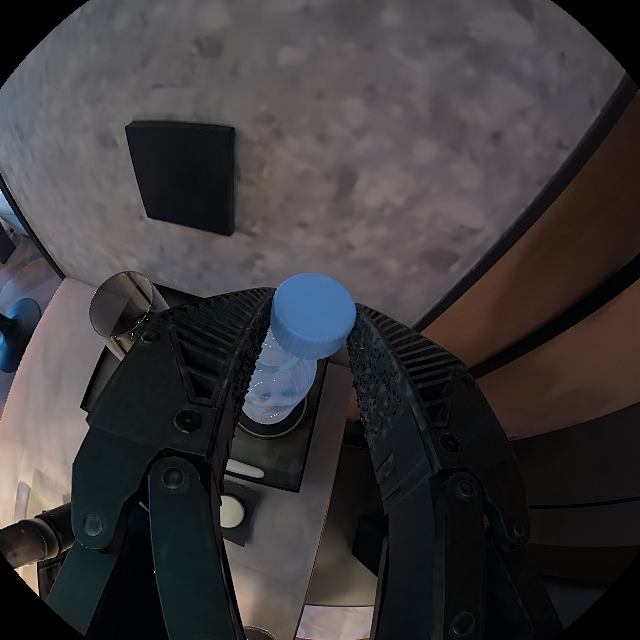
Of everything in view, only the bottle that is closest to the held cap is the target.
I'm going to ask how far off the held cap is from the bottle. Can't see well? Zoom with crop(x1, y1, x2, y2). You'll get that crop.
crop(170, 240, 360, 430)
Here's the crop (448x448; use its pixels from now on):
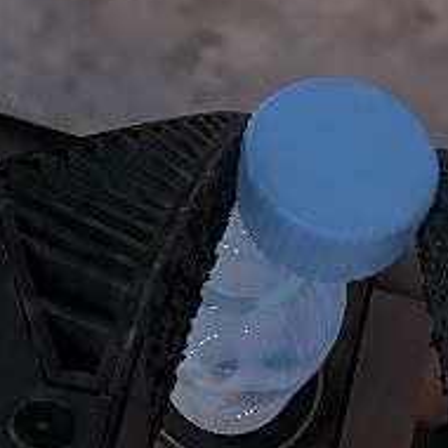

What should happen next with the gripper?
Swing the held cap's upper end 5° closer to the camera, pivoting on its lower end. Shift the held cap 14 mm left and 5 mm farther from the camera. Then push it straight on.
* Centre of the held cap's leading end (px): (327, 199)
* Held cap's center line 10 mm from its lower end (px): (339, 165)
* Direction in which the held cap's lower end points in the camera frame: [-0.21, 0.53, 0.82]
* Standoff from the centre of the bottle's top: 30 mm
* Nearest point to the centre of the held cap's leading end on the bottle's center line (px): (254, 151)
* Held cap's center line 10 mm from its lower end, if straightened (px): (339, 169)
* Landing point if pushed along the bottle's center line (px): (303, 263)
